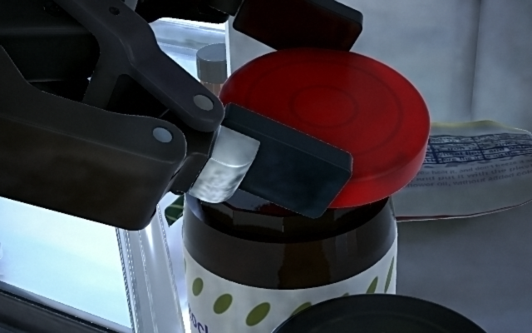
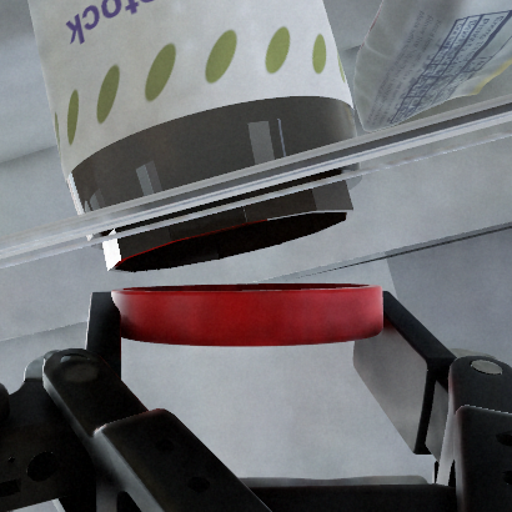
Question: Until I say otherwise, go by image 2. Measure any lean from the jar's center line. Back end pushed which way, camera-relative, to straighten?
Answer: Toward the camera.

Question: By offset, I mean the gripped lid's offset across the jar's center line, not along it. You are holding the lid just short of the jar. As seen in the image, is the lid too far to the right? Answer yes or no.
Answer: Yes

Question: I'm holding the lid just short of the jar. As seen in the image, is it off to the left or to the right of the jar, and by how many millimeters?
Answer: To the right, 0.7 mm

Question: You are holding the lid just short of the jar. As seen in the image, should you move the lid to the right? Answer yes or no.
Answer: No

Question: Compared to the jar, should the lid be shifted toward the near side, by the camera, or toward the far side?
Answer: Toward the near side, 10.5 mm.

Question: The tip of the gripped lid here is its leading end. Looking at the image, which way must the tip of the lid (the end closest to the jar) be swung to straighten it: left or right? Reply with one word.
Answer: left

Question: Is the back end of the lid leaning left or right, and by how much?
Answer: Left, 11°
